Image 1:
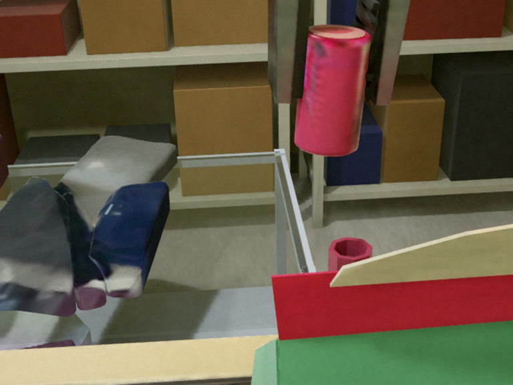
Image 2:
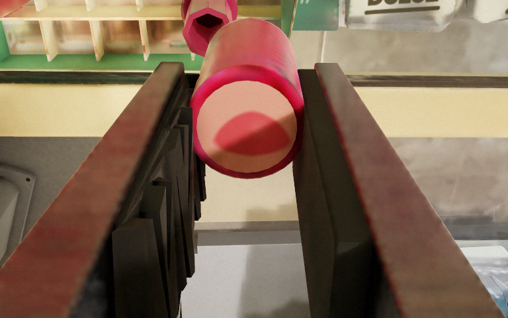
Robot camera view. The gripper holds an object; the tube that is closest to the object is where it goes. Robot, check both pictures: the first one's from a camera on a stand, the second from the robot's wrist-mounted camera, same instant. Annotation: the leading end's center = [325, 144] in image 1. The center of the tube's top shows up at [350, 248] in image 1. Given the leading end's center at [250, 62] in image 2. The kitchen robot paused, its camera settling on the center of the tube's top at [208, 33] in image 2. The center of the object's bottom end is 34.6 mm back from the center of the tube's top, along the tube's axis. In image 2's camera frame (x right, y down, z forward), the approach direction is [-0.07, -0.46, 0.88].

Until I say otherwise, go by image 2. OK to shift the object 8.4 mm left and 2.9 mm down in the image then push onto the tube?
Not yet. Swing the object's tail end 4 degrees right, pivoting on its leading end. Then make that move, and slide it straight on.
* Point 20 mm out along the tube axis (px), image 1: [352, 186]
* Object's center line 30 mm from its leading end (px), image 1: [337, 32]
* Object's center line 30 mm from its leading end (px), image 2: [246, 128]
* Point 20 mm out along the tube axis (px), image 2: [207, 56]
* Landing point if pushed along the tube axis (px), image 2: [241, 21]
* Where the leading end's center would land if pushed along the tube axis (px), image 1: [323, 255]
